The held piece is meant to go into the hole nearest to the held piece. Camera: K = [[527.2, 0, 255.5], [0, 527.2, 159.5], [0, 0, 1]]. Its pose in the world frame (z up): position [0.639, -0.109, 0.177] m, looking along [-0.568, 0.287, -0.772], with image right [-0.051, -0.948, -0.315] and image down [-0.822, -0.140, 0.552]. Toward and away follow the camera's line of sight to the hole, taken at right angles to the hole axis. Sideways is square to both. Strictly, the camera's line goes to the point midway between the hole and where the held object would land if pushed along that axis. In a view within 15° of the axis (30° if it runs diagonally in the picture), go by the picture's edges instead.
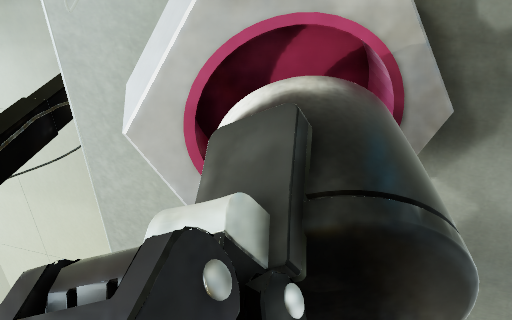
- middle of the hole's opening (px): [296, 122]
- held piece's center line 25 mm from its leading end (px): [316, 220]
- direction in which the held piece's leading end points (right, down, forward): [-0.06, -0.70, 0.72]
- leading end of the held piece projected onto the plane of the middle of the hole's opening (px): [296, 133]
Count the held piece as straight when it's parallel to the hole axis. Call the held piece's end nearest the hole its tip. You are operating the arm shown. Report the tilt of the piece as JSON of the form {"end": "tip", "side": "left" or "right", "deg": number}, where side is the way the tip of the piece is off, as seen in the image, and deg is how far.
{"end": "tip", "side": "right", "deg": 9}
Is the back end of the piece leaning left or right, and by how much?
Left, 9°
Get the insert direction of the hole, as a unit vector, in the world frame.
[0.00, 0.47, -0.88]
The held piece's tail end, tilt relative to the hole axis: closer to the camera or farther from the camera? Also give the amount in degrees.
7° farther
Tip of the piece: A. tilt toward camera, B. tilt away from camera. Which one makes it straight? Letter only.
B
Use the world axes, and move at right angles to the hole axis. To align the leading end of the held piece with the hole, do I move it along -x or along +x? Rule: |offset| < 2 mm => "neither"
+x
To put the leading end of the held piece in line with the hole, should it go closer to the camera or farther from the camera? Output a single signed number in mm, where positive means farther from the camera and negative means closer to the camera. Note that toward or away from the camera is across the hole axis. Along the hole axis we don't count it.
-3
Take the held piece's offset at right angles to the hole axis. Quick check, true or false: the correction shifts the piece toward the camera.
True
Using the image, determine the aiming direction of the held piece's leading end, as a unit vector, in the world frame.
[0.17, 0.36, -0.92]
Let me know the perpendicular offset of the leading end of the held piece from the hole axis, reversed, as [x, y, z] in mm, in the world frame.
[3.6, 0.0, 0.0]
